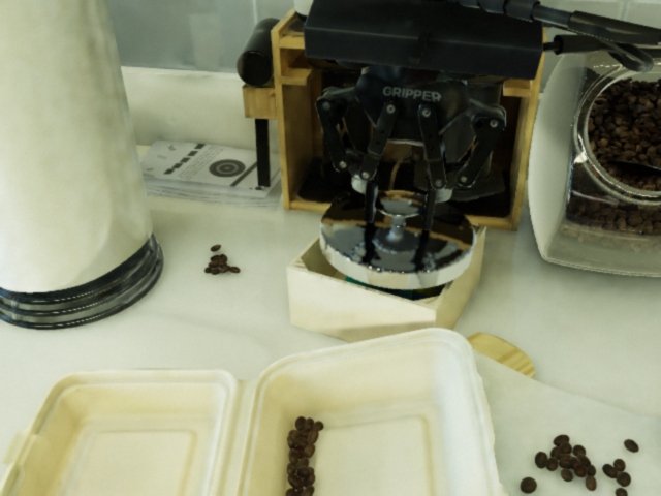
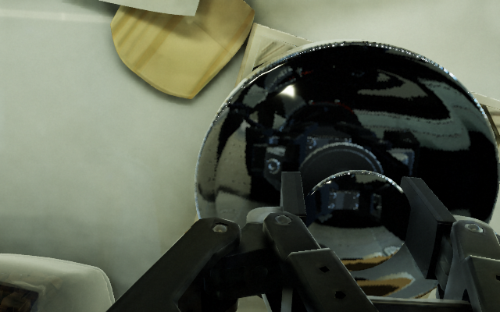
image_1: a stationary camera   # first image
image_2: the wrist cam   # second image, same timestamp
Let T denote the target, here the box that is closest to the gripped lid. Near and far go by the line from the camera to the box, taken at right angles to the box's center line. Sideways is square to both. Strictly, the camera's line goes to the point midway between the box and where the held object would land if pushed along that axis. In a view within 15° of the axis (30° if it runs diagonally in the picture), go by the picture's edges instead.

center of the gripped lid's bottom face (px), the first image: (395, 243)
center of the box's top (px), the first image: (390, 245)
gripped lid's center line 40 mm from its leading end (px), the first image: (400, 201)
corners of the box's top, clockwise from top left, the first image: (353, 194), (486, 225), (437, 311), (285, 267)
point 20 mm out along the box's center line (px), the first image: (391, 226)
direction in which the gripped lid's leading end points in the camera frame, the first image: [-0.04, 0.83, 0.55]
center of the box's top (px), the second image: (343, 196)
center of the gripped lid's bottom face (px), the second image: (337, 181)
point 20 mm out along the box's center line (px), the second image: (353, 214)
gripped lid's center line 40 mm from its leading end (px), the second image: (354, 224)
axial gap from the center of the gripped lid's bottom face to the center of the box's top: 10.7 mm
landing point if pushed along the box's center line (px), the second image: (333, 173)
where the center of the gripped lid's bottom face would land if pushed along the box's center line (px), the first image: (395, 254)

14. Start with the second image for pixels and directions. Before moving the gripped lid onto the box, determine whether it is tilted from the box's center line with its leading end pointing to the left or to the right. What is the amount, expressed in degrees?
right, 3.5°

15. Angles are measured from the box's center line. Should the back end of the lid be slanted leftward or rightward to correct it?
It should be slanted rightward.

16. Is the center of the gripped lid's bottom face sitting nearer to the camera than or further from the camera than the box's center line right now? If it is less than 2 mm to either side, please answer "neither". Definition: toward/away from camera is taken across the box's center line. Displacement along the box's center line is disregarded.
nearer

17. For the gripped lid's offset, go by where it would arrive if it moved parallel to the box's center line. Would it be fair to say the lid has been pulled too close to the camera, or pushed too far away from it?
pulled

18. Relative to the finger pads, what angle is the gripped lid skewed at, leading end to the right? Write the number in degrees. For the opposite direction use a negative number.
0.2

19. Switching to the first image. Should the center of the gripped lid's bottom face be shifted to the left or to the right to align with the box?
left

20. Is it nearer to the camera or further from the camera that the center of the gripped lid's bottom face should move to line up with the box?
further
